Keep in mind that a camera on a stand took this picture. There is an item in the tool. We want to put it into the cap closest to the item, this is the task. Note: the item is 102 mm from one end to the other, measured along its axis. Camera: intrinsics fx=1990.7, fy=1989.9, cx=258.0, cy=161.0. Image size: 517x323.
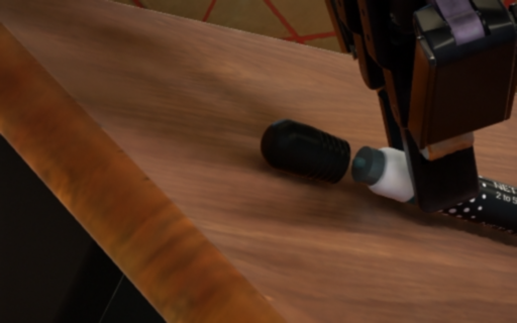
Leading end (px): (353, 161)
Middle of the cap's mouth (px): (337, 162)
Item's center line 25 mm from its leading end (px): (412, 179)
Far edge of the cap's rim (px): (327, 158)
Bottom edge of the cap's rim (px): (331, 182)
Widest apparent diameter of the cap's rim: 42 px
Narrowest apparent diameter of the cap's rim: 21 px
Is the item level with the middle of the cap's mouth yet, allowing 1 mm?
No
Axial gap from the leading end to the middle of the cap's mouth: 5.4 mm
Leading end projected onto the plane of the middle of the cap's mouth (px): (339, 157)
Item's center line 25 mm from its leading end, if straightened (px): (412, 180)
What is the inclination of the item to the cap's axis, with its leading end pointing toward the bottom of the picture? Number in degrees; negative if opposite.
1
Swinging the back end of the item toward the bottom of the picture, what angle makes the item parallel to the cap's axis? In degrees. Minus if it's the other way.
1
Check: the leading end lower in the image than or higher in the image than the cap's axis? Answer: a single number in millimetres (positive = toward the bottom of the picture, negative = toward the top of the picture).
-1.8
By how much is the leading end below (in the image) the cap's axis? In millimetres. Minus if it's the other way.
-1.8
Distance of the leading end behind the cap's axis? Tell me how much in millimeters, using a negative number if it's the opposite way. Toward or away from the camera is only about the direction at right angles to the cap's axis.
-0.3
